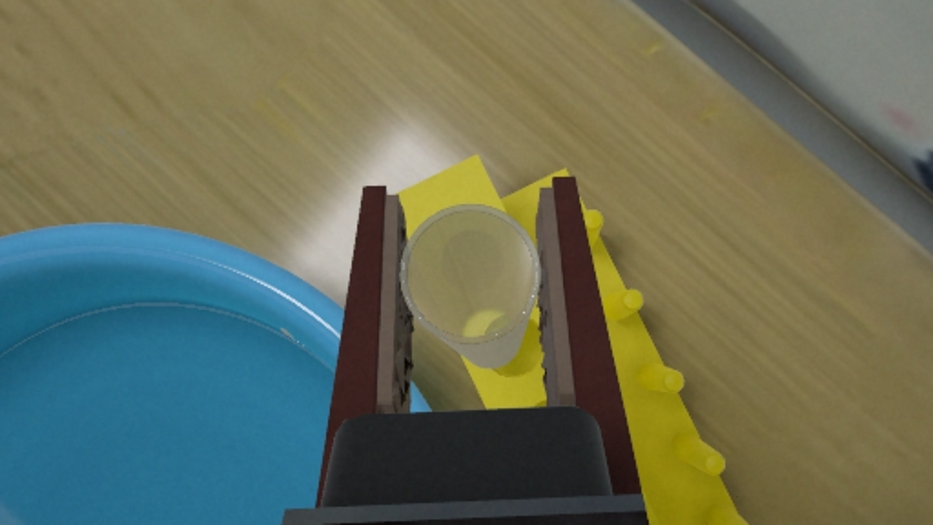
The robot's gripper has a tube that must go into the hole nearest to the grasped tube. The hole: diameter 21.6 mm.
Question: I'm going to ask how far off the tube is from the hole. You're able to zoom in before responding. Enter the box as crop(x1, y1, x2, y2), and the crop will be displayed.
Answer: crop(390, 250, 580, 440)
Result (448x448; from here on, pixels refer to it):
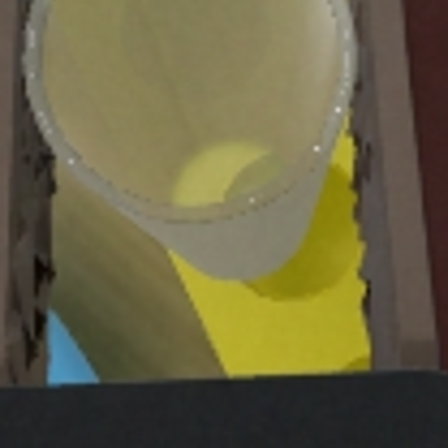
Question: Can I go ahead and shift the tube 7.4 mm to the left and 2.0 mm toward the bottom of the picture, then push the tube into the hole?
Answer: Not yet. That move goes the wrong way. Tilt the tube's back end 2.4° toward the bottom of the picture, pivoting on its leading end. Move the tube 7.4 mm to the right and 2.0 mm toward the bottom of the picture. Then guide it straight in.
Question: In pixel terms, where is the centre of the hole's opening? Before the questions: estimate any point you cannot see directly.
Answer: [292, 226]
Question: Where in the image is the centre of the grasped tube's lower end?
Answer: [237, 211]
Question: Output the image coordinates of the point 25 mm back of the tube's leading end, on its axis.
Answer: [234, 202]
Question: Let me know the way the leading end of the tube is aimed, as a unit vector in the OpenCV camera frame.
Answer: [0.04, 0.12, 0.99]
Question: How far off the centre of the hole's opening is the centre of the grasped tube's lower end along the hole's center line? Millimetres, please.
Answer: Unclear when looking along the axis: roughly 0 to 32 mm. A side view would settle it.
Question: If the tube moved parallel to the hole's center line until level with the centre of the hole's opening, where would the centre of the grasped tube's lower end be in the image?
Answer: [240, 211]
